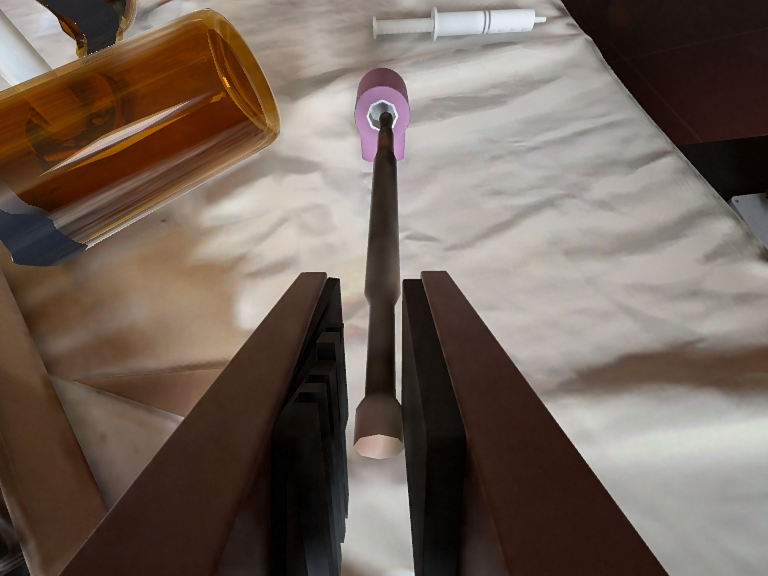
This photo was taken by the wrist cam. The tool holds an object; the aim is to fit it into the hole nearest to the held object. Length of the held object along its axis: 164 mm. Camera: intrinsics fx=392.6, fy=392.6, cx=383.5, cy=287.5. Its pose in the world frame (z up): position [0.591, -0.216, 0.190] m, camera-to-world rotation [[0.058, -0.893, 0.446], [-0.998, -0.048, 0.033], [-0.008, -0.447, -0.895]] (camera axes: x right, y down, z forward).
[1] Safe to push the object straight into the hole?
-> Yes. It's lined up and straight, so push it straight in.
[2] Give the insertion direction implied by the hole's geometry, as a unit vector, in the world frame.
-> [0.94, 0.06, -0.35]
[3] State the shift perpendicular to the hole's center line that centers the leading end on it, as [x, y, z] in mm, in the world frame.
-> [-0.1, 1.8, 0.0]
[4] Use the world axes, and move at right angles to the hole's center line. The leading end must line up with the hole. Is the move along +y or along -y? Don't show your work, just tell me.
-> +y
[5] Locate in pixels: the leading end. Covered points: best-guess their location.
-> [386, 118]
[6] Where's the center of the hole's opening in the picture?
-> [382, 116]
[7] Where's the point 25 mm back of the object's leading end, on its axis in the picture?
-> [385, 138]
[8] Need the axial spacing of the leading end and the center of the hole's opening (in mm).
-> 2.6
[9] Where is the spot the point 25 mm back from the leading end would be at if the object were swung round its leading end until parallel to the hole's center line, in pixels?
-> [386, 139]
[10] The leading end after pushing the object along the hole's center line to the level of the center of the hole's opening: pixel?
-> [386, 116]
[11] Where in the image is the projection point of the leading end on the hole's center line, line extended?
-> [382, 118]
